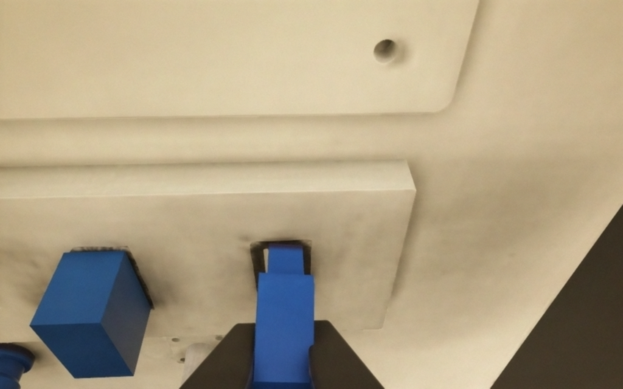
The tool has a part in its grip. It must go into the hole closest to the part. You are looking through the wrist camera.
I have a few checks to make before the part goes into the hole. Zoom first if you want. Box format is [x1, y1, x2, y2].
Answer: [190, 149, 430, 389]
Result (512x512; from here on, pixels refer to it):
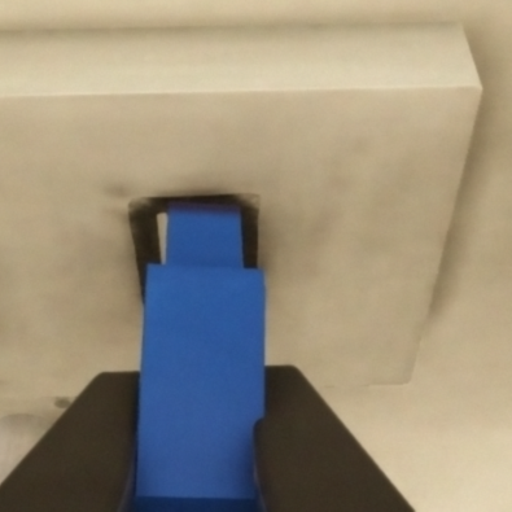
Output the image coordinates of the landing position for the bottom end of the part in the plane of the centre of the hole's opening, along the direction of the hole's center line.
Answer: [196, 244]
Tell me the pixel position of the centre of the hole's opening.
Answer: [198, 272]
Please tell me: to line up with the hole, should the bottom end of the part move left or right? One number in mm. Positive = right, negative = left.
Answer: 0
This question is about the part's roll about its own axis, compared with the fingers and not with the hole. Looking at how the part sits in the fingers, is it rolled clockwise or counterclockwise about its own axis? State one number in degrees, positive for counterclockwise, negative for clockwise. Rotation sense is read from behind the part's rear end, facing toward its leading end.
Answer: -6
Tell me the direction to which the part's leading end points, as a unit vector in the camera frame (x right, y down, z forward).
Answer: [-0.05, -0.52, 0.85]
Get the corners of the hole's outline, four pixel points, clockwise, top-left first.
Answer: [154, 212], [234, 210], [235, 324], [166, 326]
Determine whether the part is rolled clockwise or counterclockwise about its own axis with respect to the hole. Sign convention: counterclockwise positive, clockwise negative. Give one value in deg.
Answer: -6
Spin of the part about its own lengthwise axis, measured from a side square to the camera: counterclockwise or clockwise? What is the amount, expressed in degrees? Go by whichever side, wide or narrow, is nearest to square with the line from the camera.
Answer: 4° clockwise
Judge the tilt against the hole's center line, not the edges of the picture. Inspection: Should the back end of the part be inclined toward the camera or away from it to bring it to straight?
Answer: The back end should be inclined 12° away from the camera.
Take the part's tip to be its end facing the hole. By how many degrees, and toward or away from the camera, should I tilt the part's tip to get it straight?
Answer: 12 degrees, toward the camera.
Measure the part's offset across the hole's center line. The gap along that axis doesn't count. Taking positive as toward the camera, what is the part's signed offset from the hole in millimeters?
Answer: +5 mm
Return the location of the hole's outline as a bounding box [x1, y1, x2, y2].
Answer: [154, 210, 235, 326]
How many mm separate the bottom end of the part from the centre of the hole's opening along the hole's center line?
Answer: 4 mm
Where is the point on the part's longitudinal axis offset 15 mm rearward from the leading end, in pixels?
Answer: [195, 408]
